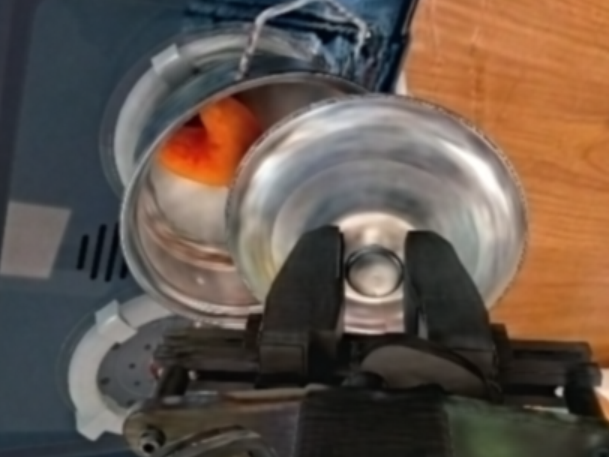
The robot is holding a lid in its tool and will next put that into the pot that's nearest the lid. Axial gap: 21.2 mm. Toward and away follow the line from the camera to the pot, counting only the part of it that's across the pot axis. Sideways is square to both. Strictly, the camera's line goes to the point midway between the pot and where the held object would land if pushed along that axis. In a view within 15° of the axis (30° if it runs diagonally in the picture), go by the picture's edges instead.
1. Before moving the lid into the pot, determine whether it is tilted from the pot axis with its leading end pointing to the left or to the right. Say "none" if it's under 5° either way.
Right
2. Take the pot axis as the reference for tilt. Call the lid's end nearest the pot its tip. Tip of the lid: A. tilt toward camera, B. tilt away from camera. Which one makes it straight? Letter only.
A
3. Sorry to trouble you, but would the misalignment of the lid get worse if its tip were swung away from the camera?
Yes
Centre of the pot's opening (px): (277, 208)
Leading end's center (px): (374, 229)
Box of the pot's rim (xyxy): [125, 77, 407, 321]
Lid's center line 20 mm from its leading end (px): (374, 268)
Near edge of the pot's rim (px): (207, 101)
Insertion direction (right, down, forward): [-0.34, -0.44, 0.83]
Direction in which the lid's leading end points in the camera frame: [0.08, -0.37, 0.92]
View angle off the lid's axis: 34°
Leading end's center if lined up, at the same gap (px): (297, 249)
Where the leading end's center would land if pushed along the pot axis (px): (348, 191)
